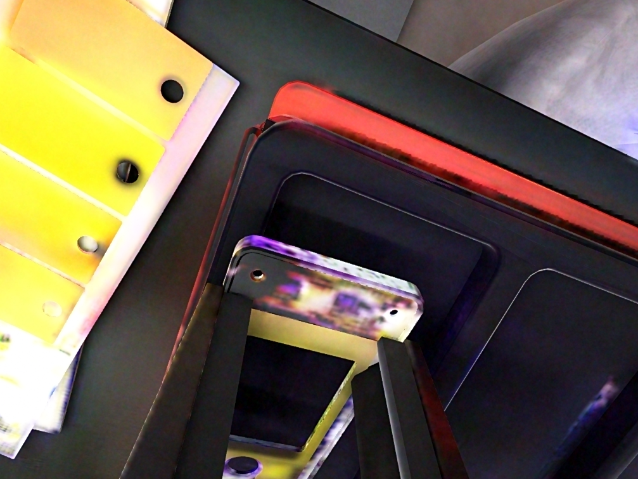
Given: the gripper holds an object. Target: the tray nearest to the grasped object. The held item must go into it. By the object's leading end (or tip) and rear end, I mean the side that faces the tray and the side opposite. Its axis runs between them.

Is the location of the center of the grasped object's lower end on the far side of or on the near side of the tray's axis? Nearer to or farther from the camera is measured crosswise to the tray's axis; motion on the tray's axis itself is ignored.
Near side
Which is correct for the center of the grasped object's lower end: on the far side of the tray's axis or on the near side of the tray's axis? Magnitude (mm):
Near side, 13.4 mm
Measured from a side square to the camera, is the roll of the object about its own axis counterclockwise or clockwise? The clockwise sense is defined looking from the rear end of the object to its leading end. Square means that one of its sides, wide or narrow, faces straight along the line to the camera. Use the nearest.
Clockwise
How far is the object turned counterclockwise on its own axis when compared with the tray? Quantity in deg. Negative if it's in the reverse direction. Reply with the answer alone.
1
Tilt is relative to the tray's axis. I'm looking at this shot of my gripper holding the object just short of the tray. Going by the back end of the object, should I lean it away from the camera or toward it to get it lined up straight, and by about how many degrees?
Toward the camera, 10°
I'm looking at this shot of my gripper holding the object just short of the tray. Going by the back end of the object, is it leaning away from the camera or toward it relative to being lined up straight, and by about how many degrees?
Away from the camera, 10°
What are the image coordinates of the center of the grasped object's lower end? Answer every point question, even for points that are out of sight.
[275, 387]
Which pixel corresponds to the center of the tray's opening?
[314, 396]
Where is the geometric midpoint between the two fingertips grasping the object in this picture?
[306, 341]
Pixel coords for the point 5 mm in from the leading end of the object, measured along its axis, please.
[274, 401]
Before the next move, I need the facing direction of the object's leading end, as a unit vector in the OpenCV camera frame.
[-0.06, -0.49, 0.87]
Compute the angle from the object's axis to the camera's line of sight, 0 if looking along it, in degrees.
51°
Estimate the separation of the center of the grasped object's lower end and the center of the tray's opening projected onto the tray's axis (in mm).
10.6 mm
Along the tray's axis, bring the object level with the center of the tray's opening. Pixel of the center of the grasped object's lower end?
[277, 366]
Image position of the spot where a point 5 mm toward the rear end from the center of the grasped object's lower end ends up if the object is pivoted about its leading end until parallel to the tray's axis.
[274, 399]
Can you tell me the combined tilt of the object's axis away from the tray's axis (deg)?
10°
